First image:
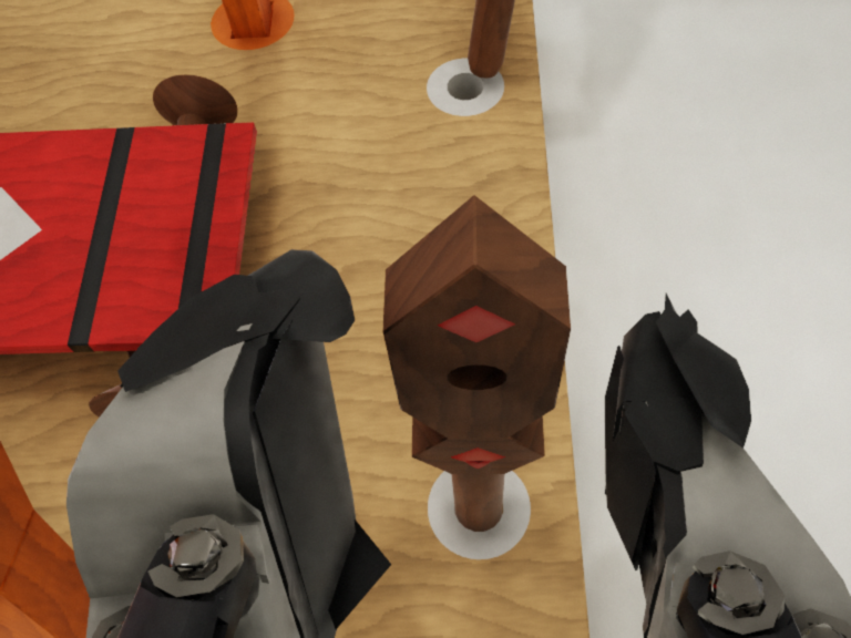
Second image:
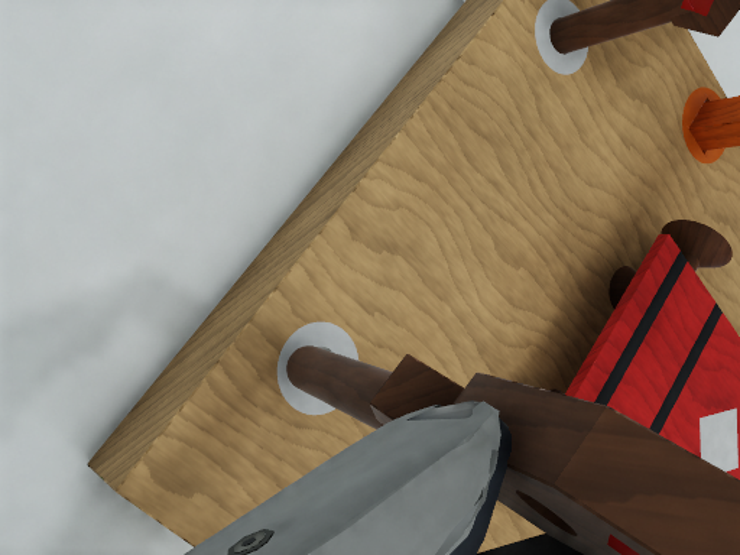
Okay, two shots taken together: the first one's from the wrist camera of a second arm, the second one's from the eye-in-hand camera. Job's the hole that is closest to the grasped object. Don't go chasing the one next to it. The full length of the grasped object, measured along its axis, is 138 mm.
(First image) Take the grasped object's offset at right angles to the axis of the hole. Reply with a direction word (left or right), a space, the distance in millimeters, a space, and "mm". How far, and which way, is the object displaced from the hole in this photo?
right 5.7 mm

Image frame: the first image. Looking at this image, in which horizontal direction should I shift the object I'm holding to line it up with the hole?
To the left.

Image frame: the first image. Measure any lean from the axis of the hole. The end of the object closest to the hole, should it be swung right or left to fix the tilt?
It should be swung right.

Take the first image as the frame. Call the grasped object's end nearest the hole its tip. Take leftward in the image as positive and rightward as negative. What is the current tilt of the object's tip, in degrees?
8°

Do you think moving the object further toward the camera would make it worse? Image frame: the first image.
No

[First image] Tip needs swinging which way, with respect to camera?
Away from the camera.
